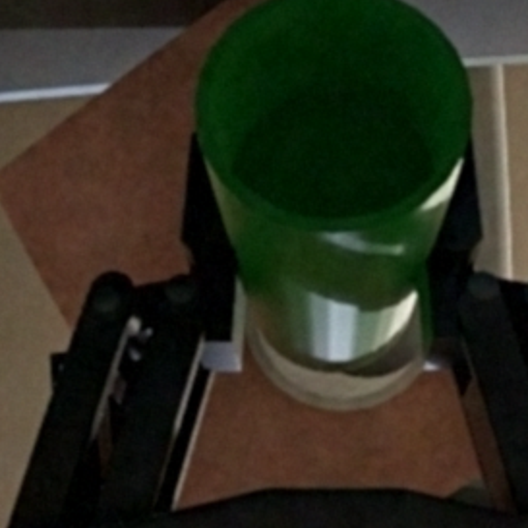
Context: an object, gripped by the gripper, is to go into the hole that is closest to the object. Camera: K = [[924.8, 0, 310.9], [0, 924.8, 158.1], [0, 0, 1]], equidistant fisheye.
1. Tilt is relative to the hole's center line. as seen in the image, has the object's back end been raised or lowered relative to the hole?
it's been raised.
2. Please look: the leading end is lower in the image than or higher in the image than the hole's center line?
higher
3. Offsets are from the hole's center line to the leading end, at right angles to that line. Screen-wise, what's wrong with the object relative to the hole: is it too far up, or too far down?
It's too far up on the screen.
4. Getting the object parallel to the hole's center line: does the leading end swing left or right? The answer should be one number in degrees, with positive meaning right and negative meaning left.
9.8
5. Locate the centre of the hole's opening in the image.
[340, 310]
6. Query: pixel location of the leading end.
[331, 293]
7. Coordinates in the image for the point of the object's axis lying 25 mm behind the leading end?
[332, 252]
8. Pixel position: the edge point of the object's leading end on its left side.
[250, 289]
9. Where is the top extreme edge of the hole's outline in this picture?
[340, 222]
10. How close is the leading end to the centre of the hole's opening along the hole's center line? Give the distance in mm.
Hard to tell from nearly end-on: probably 0 to 18 mm. A side view would help.
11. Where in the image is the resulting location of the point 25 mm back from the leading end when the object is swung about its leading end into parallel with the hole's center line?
[304, 296]
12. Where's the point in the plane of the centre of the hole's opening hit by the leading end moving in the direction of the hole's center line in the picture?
[338, 292]
